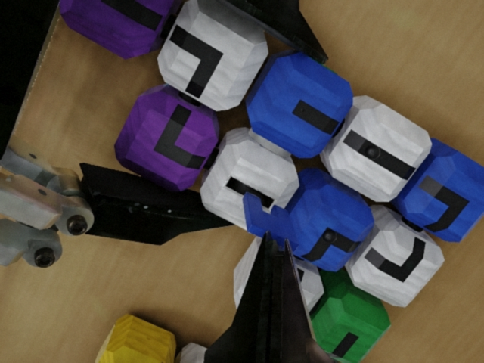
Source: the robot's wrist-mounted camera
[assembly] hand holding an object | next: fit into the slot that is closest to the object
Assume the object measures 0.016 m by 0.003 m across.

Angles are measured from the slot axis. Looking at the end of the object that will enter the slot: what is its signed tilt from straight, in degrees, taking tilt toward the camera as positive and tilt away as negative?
6°
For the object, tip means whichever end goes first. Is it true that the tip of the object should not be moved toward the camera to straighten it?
Yes
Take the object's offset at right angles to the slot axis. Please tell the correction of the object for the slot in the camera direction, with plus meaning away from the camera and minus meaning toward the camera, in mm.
-3.1 mm
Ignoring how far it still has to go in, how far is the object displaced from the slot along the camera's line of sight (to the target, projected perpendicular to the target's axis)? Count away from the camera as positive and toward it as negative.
+3.1 mm
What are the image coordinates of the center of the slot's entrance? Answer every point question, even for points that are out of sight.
x=250, y=193
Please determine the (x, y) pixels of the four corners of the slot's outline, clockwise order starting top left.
x=231, y=176, x=274, y=200, x=268, y=209, x=225, y=186
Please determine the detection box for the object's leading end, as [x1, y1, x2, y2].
[242, 189, 285, 212]
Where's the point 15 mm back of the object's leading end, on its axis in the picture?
x=270, y=225
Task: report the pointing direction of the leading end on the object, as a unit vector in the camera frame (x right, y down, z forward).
[-0.07, -0.44, 0.90]
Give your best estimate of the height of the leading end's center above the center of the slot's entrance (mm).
1.1
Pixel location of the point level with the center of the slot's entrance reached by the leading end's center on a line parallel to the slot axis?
x=264, y=199
